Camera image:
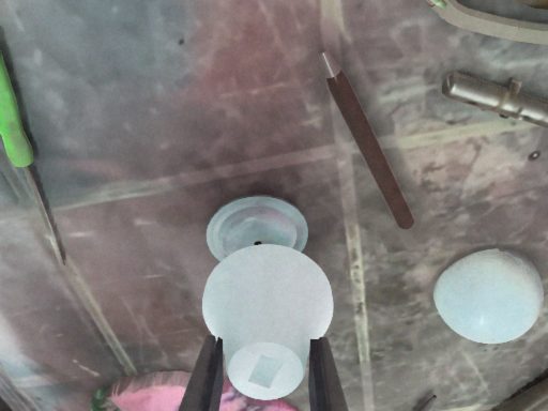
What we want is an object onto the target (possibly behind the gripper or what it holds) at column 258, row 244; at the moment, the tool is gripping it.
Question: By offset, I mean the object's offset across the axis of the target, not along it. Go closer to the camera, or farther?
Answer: Closer.
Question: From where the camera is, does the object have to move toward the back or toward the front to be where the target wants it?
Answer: front
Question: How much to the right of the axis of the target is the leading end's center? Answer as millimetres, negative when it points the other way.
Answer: 2.9
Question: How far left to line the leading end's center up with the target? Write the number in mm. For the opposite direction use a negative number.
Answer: 2.9
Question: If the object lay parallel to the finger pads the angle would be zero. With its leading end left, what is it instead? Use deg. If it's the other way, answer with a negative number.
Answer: 0
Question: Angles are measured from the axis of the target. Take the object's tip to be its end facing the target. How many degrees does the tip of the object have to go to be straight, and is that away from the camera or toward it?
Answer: 14°, toward the camera
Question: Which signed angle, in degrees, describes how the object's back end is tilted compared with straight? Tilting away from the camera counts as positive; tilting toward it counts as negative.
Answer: -14°
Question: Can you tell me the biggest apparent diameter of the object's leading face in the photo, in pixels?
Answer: 126
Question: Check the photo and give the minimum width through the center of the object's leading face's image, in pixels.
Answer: 105
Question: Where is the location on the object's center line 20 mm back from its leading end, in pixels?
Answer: (267, 326)
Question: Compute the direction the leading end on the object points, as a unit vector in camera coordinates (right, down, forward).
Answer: [0.01, -0.42, 0.91]
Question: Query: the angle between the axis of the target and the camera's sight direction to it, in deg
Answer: 43
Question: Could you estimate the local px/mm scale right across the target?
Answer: 2.0
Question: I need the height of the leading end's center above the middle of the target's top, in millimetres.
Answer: 28.5
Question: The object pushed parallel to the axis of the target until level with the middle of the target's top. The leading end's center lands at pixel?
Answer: (264, 254)
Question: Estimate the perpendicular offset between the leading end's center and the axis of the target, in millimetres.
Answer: 8.1
